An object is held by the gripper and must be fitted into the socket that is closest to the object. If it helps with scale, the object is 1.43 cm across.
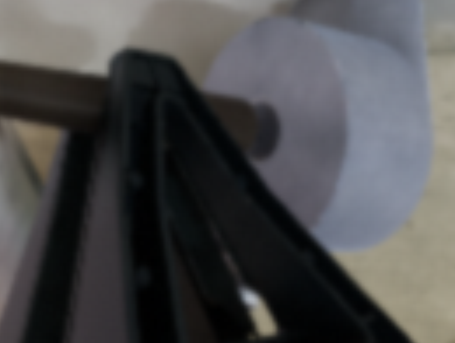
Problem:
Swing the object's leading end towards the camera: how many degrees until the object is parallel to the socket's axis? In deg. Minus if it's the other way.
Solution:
6
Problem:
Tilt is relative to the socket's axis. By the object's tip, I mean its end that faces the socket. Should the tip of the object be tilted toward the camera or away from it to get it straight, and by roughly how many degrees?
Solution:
Toward the camera, 6°
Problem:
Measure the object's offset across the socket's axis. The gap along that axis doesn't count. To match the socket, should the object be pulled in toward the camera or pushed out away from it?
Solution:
Pushed out
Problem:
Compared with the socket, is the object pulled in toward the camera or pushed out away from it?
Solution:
Pulled in
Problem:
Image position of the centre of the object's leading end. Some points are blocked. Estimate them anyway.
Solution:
(239, 127)
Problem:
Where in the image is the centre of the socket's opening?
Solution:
(259, 131)
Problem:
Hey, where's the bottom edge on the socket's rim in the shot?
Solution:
(256, 161)
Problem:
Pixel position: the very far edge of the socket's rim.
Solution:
(240, 129)
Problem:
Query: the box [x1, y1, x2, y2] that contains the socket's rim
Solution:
[240, 102, 279, 161]
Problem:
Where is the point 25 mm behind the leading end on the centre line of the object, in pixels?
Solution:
(158, 114)
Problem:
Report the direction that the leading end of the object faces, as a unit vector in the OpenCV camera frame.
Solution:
[0.74, 0.17, 0.65]
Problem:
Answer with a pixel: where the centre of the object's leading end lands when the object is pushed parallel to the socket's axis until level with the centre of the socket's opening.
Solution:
(273, 131)
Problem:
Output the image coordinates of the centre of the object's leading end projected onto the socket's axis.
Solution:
(225, 127)
